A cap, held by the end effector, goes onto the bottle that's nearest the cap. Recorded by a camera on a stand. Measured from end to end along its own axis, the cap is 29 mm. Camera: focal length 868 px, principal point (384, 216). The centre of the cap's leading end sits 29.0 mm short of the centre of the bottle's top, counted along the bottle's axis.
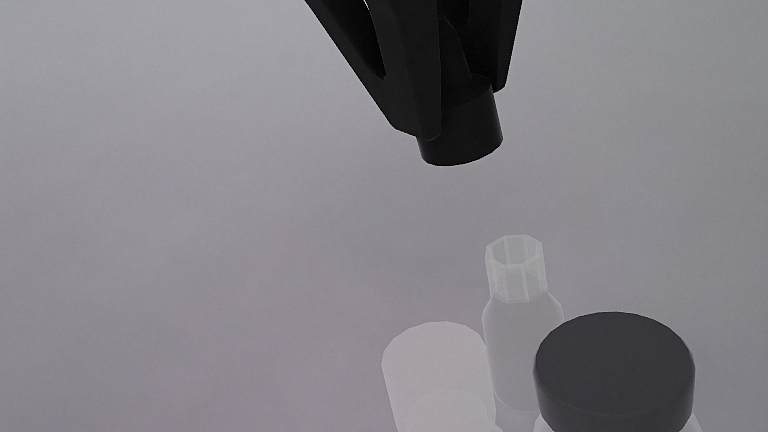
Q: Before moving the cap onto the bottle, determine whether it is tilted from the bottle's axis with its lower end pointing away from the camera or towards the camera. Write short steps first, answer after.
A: Lower end at (462, 146)
10 mm back along its center line: (451, 105)
If it were straight, that would be at (455, 104)
The difference has a component of 0.6 px away from the camera
At about 1.98 px/mm, that's 0.6 / 1.98 = 0.3 mm
Its top leans asin(0.3 / 10) = 2° that way, so its lower end points towards the camera
=> towards
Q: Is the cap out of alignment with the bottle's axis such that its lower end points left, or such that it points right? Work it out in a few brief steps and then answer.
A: Lower end at (462, 146)
10 mm back along its center line: (451, 105)
If it were straight, that would be at (455, 104)
The difference has a component of 4.4 px left
At about 4.7 px/mm, that's 4.4 / 4.7 = 0.9 mm
Its top leans asin(0.9 / 10) = 5° that way, so its lower end points right
=> right
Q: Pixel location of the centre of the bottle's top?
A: (513, 250)
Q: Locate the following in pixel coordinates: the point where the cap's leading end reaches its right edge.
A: (503, 136)
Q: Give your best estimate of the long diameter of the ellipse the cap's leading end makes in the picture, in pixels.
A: 83
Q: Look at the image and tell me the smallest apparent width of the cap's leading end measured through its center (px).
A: 36
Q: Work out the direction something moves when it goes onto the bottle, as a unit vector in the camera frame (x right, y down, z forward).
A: [0.18, 0.84, 0.52]
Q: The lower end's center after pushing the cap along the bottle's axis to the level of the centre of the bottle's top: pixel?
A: (478, 253)
